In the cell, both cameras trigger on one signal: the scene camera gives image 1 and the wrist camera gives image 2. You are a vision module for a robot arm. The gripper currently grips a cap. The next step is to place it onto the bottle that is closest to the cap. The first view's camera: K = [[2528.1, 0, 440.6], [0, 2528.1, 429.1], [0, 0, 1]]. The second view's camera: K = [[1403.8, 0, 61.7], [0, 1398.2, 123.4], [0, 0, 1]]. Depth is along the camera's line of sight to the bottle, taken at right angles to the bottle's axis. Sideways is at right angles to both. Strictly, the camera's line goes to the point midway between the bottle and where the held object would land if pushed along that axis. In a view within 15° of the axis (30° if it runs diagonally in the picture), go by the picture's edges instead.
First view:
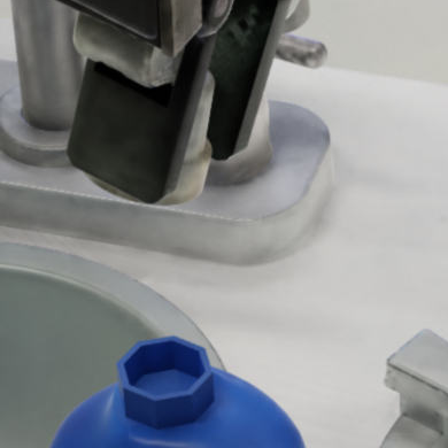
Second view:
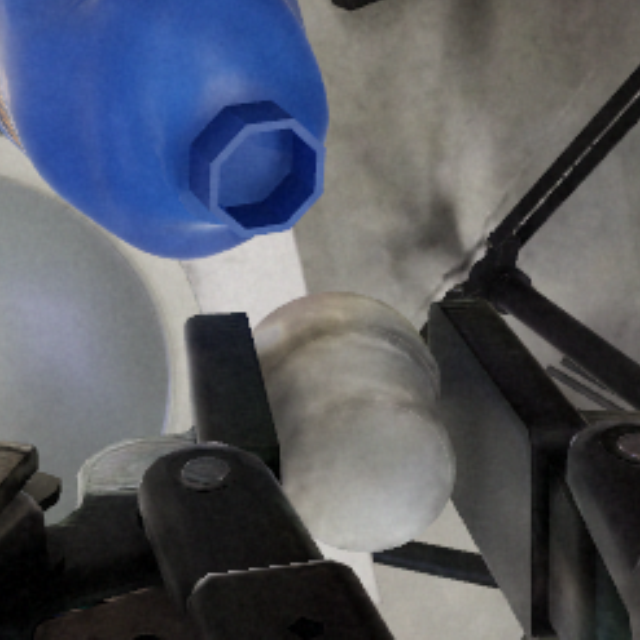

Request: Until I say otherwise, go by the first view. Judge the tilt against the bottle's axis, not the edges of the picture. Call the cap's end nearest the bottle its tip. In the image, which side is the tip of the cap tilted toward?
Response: Left

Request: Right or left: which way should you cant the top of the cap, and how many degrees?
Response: Left, 17 degrees

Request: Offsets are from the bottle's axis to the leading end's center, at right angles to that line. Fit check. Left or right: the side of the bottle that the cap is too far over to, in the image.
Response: Left

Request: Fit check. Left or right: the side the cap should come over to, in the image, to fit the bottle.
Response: Right

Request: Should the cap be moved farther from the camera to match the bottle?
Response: No

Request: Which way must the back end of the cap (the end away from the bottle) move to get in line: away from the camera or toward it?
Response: Toward it

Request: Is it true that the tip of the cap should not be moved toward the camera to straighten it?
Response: Yes

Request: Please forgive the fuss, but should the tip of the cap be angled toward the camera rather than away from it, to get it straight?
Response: No
